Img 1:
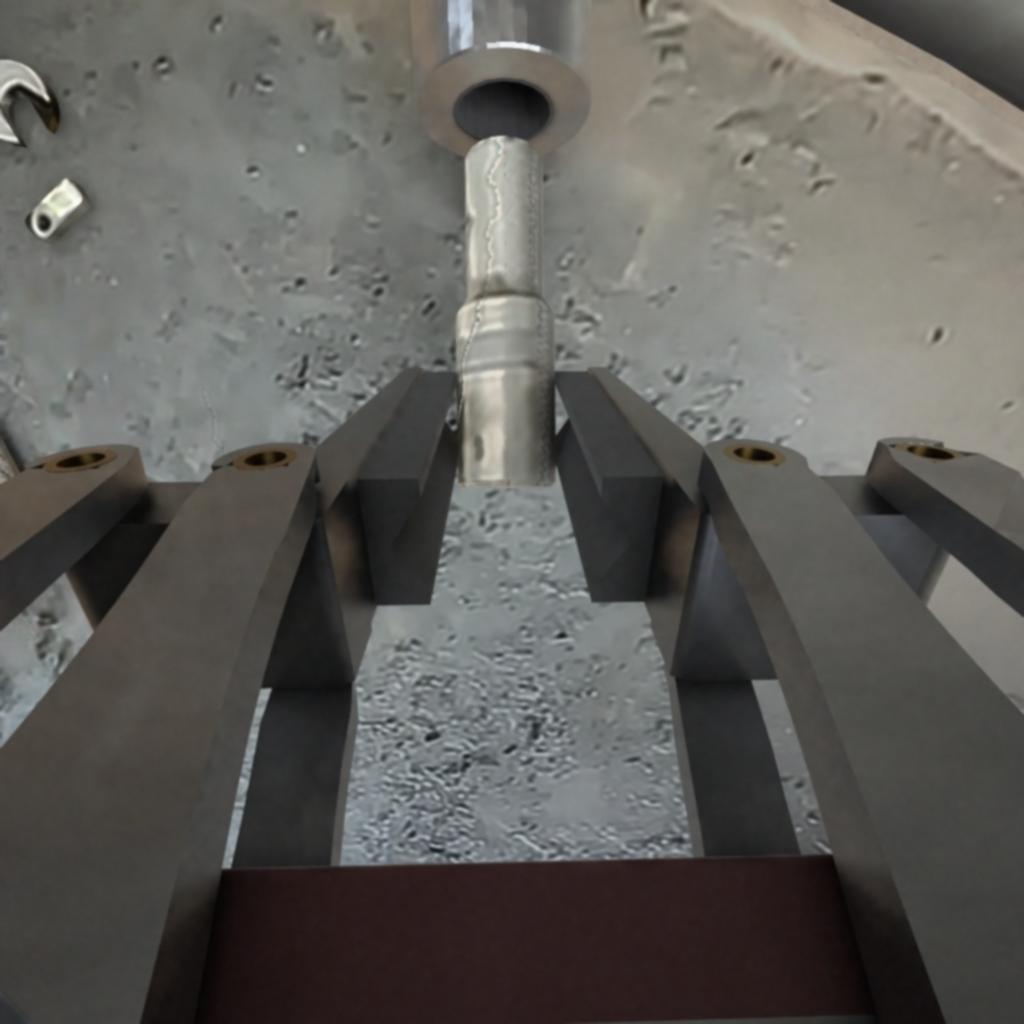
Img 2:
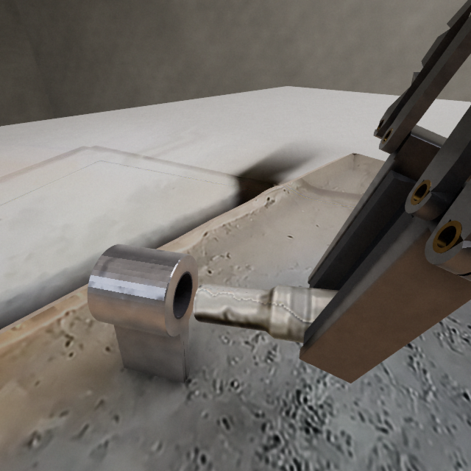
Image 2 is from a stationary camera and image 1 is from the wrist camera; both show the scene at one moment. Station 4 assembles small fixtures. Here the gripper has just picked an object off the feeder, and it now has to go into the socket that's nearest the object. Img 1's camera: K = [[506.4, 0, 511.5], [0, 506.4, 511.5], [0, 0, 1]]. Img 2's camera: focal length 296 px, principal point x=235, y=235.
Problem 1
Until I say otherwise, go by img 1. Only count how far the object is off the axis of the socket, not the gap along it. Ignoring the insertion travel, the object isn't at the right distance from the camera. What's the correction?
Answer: Bring it closer to the camera.
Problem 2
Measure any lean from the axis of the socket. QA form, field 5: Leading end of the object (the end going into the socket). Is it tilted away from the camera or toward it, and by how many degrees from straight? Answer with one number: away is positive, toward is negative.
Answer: 6°
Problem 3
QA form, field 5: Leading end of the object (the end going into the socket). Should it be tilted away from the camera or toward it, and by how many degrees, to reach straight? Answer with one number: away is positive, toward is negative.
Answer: -6°
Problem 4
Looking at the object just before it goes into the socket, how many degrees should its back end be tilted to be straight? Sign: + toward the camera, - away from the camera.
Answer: -6°
